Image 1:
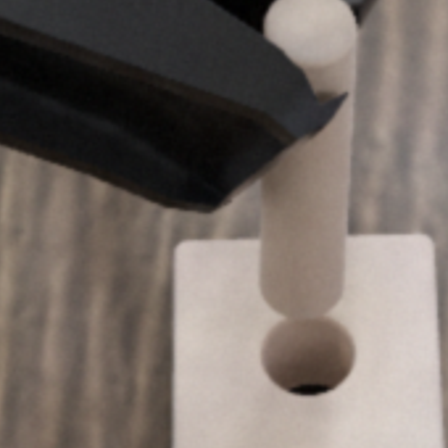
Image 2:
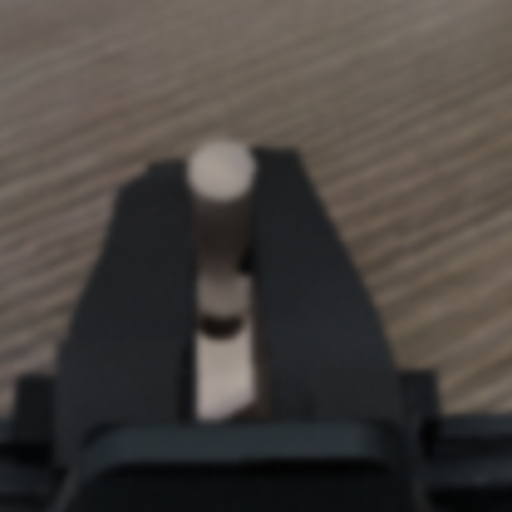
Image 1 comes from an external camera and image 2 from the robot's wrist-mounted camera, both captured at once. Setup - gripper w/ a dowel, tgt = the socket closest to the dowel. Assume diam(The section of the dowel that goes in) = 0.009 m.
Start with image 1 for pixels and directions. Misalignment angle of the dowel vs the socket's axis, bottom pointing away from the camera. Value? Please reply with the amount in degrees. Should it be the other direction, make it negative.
2
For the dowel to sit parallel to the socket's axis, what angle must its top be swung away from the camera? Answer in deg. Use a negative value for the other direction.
2
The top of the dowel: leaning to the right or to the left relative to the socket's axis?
Right
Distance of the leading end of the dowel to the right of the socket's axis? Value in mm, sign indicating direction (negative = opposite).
0
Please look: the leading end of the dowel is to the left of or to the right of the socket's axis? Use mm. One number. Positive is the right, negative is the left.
0
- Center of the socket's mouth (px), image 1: (308, 352)
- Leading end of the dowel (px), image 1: (301, 283)
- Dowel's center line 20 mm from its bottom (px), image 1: (307, 184)
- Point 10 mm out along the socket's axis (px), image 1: (306, 304)
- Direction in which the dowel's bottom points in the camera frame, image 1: [-0.08, 0.47, 0.88]
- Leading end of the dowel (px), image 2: (222, 292)
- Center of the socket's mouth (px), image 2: (220, 313)
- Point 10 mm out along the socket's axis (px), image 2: (220, 298)
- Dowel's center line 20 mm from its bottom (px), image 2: (221, 249)
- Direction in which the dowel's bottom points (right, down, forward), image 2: [0.04, 0.47, 0.88]
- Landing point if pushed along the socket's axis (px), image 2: (223, 315)
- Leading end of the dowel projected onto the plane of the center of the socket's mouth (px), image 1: (304, 354)
